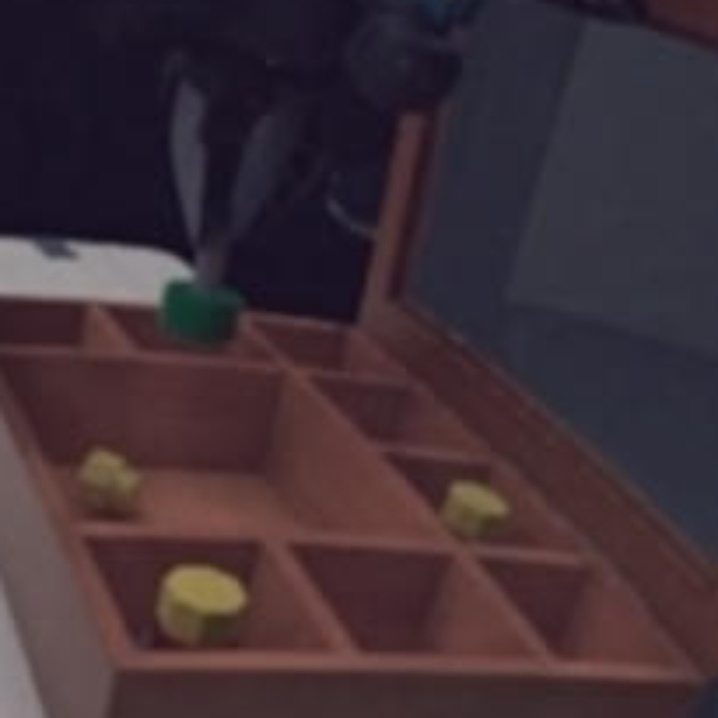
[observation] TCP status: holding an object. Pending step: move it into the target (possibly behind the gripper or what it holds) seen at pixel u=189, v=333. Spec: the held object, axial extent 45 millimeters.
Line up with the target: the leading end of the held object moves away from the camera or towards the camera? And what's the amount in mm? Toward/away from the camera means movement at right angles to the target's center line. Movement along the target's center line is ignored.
Unclear from this view: probably between 1.0 mm towards and 19.0 mm away. A closer look or another angle would help.
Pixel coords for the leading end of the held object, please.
x=196, y=330
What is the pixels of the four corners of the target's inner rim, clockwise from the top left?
x=101, y=306, x=232, y=317, x=280, y=364, x=139, y=352
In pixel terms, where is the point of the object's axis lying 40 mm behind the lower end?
x=214, y=238
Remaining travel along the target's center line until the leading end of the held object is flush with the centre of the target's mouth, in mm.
3.3 mm
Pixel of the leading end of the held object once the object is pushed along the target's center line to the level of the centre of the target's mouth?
x=195, y=337
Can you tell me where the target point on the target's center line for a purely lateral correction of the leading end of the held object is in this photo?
x=190, y=326
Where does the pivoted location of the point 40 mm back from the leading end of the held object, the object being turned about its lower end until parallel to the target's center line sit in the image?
x=213, y=238
